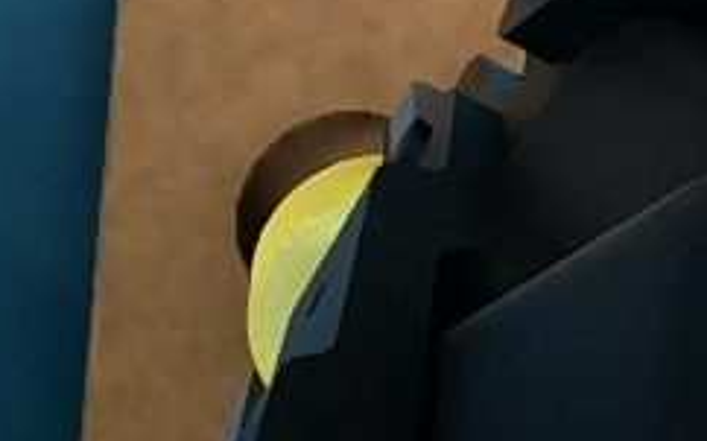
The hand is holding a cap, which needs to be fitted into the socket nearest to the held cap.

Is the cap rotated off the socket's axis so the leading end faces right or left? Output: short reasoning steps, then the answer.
Leading end at (384, 277)
10 mm back along its center line: (389, 313)
If it were straight, that would be at (404, 307)
The difference has a component of 15.1 px left
At about 9.42 px/mm, that's 15.1 / 9.42 = 1.6 mm
Its tail end leans asin(1.6 / 10) = 9° that way, so its leading end points right
So: right
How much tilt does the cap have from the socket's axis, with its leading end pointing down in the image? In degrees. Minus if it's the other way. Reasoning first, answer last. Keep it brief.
Leading end at (384, 277)
10 mm back along its center line: (389, 313)
If it were straight, that would be at (404, 307)
The difference has a component of 6.0 px down in the image
At about 9.18 px/mm, that's 6.0 / 9.18 = 0.7 mm
Its tail end leans asin(0.7 / 10) = 4° that way, so its leading end points up in the image
So: -4
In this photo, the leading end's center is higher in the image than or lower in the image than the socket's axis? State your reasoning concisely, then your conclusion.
Leading end at (384, 277), socket at (347, 221)
Gap along the axis ≈ 35.2 mm
Pushed straight in, it lands at (329, 196)
Its miss has a component of 25.1 px up in the image
Scale that way ≈ 7.18 px/mm
Offset = 25.1 / 7.18 = 3.5 mm
So: higher
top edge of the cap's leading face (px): (385, 150)
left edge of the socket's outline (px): (235, 226)
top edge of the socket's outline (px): (347, 110)
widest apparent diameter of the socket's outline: 226 px
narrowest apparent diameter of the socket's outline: 212 px
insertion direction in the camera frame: [-0.18, -0.19, 0.97]
